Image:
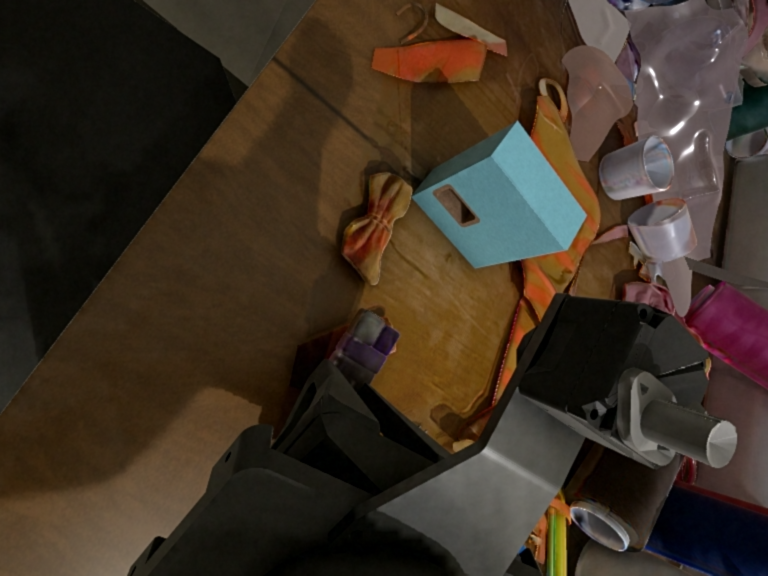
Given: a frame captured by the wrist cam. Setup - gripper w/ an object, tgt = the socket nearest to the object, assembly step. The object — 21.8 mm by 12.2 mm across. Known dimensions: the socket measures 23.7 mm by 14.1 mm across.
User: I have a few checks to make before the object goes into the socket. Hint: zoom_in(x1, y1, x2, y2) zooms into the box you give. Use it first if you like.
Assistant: zoom_in(250, 150, 550, 450)
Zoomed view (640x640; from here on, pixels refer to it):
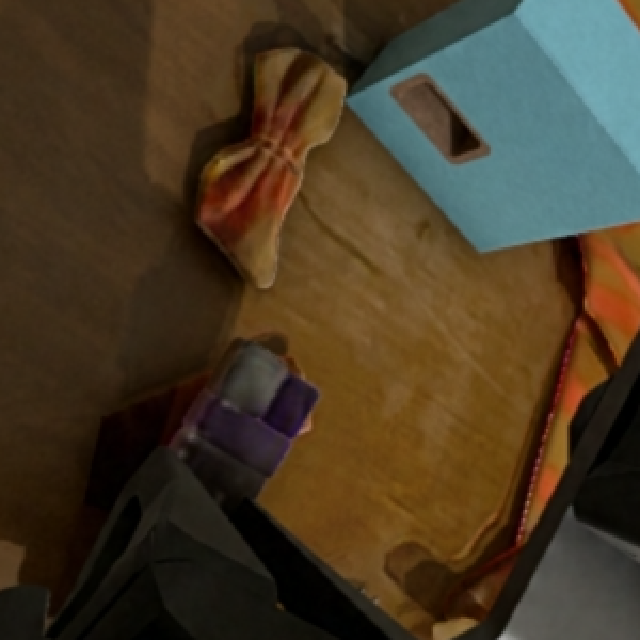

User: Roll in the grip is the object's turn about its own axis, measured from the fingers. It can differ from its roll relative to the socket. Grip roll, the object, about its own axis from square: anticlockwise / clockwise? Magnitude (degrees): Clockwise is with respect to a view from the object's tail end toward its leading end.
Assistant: Anticlockwise, 3°

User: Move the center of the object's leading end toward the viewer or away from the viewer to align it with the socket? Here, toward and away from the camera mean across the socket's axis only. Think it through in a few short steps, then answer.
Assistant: Leading end at (280, 360), socket at (439, 120)
Gap along the axis ≈ 82.8 mm
Pushed straight in, it lands at (460, 116)
Its miss has a component of 15.7 px toward the viewer
Scale that way ≈ 2.39 px/mm
Offset = 15.7 / 2.39 = 6.6 mm
Final answer: Away

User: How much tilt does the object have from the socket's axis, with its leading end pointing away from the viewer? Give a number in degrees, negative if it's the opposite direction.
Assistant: -16

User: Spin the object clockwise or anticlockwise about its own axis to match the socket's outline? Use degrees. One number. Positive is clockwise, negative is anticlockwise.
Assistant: 2

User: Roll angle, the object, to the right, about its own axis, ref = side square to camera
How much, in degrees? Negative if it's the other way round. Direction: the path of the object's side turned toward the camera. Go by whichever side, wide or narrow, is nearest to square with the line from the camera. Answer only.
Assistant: 20
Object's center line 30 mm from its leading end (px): (208, 476)
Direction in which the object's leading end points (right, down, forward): [0.52, -0.84, 0.12]
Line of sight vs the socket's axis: 53°
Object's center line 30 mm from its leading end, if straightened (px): (200, 468)
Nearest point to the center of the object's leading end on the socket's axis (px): (261, 358)
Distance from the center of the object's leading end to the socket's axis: 7.5 mm
